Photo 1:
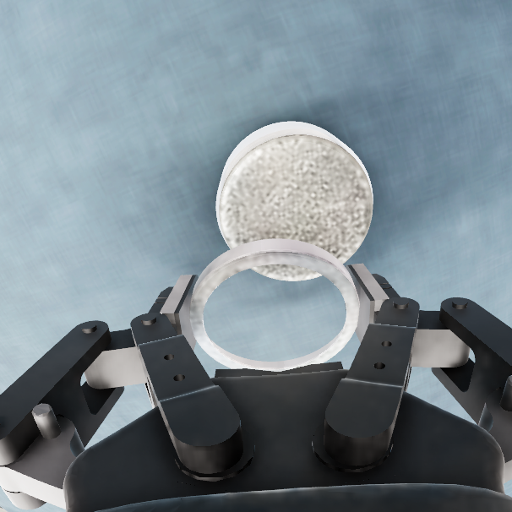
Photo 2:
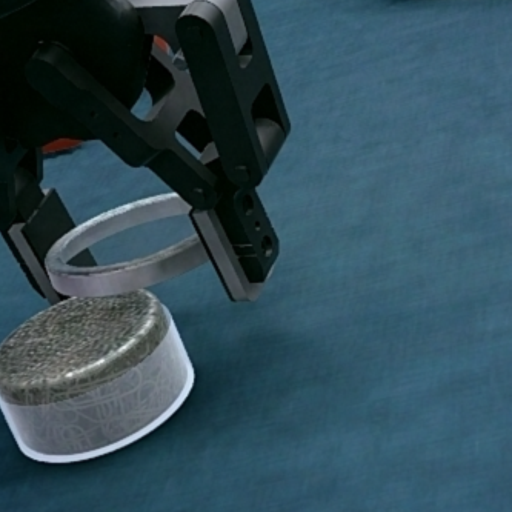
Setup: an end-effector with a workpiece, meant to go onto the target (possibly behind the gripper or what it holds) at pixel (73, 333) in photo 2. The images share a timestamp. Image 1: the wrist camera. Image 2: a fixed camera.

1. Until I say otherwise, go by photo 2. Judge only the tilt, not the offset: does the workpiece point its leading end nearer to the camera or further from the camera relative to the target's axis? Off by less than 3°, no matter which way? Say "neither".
nearer
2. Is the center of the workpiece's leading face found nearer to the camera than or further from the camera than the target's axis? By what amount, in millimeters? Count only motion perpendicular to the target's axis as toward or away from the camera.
20 mm further
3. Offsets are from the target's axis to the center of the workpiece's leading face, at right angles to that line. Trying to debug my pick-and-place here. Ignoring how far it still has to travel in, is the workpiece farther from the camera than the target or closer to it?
Farther
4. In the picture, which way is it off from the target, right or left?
right
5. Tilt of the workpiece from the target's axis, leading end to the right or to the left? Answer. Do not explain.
left
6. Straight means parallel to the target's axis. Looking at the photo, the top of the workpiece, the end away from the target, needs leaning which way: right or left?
left
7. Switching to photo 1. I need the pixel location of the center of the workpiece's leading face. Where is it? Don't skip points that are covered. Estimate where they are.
(274,309)
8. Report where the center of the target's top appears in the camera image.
(298,214)
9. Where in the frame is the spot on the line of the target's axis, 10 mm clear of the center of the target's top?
(301,225)
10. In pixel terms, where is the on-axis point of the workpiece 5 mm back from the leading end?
(274,318)
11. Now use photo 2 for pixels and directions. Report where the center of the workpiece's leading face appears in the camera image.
(146,252)
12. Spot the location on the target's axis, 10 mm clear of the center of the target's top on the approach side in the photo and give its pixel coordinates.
(61,305)
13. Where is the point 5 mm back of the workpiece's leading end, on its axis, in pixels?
(141,238)
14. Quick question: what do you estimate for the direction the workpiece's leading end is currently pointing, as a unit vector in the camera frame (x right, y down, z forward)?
[0.27, 0.91, 0.32]
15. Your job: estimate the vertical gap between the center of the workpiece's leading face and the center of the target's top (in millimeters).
7
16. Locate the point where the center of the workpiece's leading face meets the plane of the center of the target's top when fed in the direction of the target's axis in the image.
(153,270)
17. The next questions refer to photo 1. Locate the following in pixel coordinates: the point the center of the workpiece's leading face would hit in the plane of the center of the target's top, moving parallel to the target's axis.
(273,299)
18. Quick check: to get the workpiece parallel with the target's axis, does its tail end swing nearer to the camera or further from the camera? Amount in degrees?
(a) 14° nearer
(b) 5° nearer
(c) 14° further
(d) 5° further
b
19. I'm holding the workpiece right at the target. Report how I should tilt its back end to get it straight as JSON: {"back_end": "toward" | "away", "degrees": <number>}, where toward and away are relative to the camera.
{"back_end": "toward", "degrees": 5}
